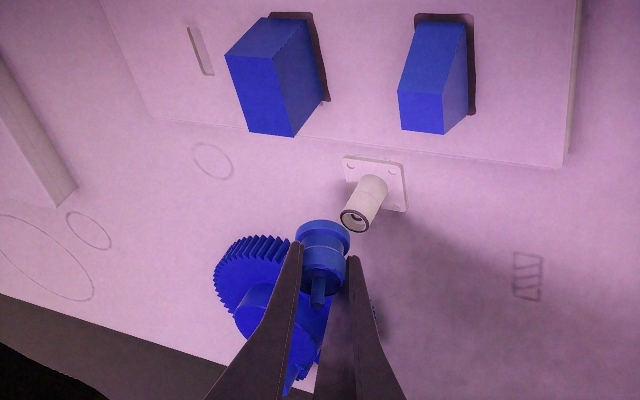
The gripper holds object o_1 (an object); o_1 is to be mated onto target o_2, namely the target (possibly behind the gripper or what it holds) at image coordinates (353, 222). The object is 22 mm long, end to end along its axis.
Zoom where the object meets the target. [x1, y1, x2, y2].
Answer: [240, 150, 440, 350]
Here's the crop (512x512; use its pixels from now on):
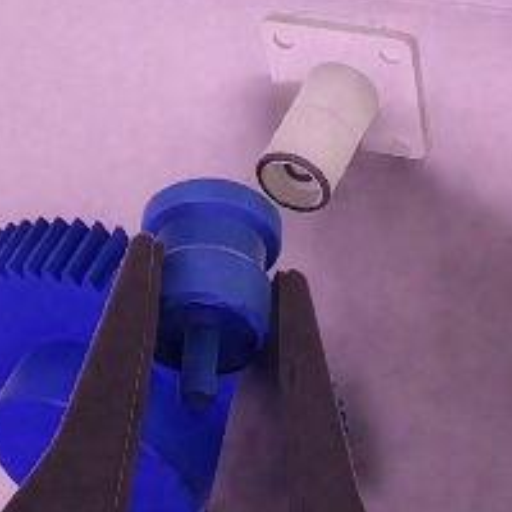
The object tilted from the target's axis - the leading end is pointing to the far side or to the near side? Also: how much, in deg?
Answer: 7° to the far side
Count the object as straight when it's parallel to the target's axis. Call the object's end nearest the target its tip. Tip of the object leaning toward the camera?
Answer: No
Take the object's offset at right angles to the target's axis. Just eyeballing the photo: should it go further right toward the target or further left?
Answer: It should go further right.
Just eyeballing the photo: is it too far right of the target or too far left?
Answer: It's too far left.
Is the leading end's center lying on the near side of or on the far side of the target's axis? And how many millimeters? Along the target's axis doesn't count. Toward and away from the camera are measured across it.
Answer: 5.0 mm to the far side
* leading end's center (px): [212, 221]
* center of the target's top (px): [291, 185]
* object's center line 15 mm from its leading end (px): [201, 337]
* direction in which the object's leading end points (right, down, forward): [0.07, -0.72, 0.69]
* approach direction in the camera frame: [0.41, -0.67, 0.62]
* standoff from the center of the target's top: 5.4 mm
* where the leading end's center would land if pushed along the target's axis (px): [233, 185]
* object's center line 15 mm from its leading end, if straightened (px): [150, 327]
